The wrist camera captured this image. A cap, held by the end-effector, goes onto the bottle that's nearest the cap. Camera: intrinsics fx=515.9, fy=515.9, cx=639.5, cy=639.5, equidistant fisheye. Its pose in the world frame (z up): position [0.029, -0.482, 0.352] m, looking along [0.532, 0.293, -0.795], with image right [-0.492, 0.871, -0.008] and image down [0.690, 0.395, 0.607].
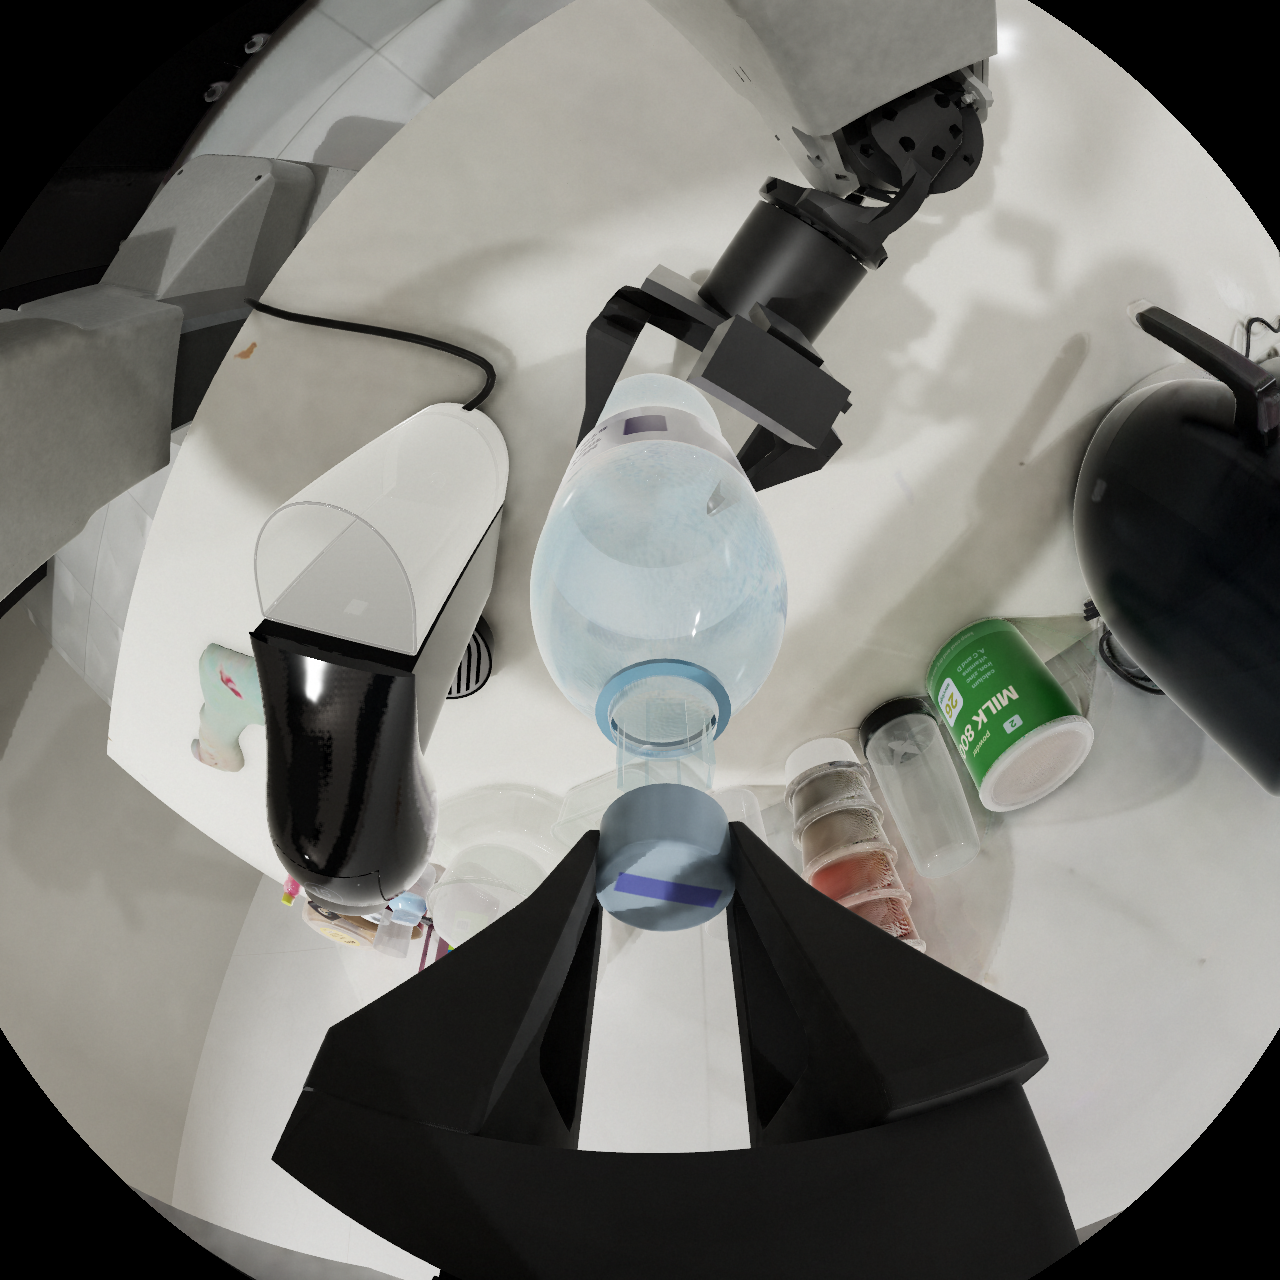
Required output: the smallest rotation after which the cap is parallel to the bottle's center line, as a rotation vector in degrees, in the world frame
[-10, 14, 0]
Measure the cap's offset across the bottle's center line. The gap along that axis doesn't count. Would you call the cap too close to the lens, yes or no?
No
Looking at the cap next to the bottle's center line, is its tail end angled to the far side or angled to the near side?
near side
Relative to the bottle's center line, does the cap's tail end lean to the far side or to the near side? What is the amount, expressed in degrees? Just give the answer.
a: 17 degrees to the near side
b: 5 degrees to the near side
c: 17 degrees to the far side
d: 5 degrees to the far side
a
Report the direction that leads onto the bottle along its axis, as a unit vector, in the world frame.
[0.00, 0.00, -1.00]
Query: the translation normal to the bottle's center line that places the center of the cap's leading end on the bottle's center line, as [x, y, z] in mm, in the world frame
[-8.4, -4.7, 0.0]
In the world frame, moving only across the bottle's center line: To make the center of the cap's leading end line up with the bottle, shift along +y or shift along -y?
-y
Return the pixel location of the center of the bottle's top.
(665, 776)
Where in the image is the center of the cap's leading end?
(664, 834)
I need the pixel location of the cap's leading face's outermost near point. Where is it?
(663, 783)
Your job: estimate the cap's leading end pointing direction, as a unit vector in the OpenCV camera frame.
[0.03, -0.35, 0.94]
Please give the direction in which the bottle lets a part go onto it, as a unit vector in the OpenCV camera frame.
[0.01, -0.61, 0.79]
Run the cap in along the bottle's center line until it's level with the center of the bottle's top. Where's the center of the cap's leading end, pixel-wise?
(663, 801)
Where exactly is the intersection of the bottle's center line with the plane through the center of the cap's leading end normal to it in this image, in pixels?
(666, 811)
